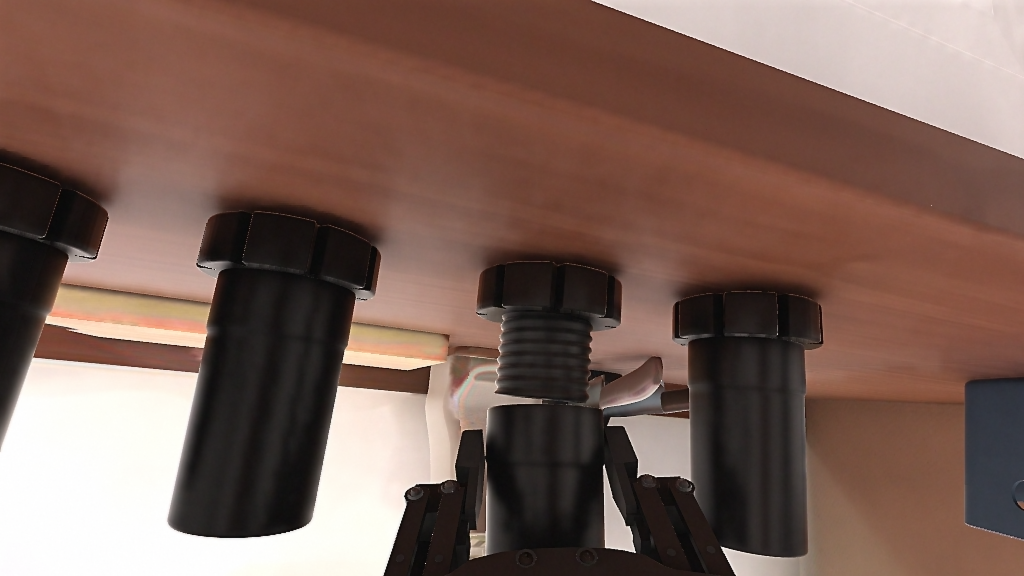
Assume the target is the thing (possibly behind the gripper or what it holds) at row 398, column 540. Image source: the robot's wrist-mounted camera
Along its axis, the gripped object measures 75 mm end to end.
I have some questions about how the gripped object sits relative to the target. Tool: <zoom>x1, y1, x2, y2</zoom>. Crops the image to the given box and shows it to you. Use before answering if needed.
<zoom>450, 336, 690, 576</zoom>
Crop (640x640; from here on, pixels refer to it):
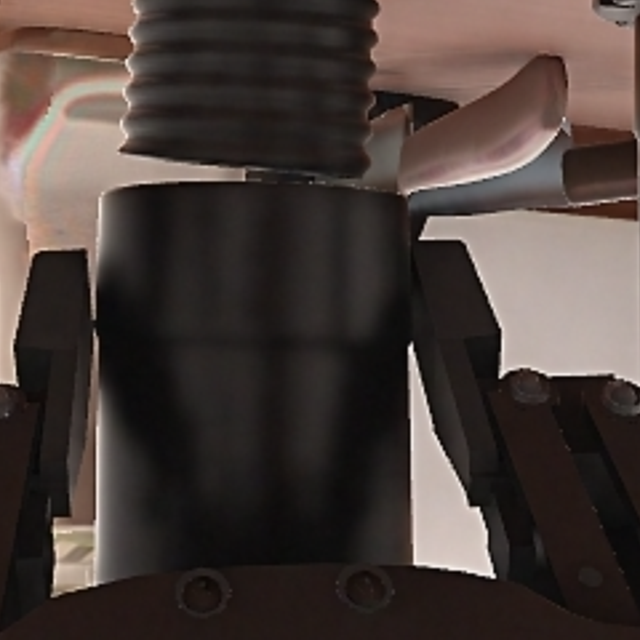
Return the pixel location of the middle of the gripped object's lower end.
(252, 196)
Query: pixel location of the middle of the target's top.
(240, 167)
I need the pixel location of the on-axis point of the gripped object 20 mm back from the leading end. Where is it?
(252, 347)
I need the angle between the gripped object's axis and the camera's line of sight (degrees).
84.6
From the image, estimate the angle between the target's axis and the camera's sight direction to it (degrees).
89.3
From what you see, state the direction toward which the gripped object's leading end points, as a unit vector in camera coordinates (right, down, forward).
[0.02, -0.94, 0.33]
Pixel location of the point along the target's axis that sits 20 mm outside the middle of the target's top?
(228, 316)
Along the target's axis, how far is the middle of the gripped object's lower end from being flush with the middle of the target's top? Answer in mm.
3.8 mm
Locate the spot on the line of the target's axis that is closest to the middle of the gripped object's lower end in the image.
(238, 195)
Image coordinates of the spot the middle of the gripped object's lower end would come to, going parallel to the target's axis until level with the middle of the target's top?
(254, 169)
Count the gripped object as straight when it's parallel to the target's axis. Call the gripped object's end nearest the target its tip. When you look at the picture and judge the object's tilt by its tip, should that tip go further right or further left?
The tip should go further right.
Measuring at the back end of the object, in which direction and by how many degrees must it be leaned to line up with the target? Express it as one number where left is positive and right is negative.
+4.4°
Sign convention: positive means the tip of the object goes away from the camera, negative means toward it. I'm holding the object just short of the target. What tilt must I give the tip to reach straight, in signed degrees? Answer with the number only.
-5.9
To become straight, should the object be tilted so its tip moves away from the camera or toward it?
It should be tilted so its tip moves toward the camera.
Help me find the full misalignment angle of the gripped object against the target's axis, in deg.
7.4
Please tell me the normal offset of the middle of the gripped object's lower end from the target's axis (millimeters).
2.7
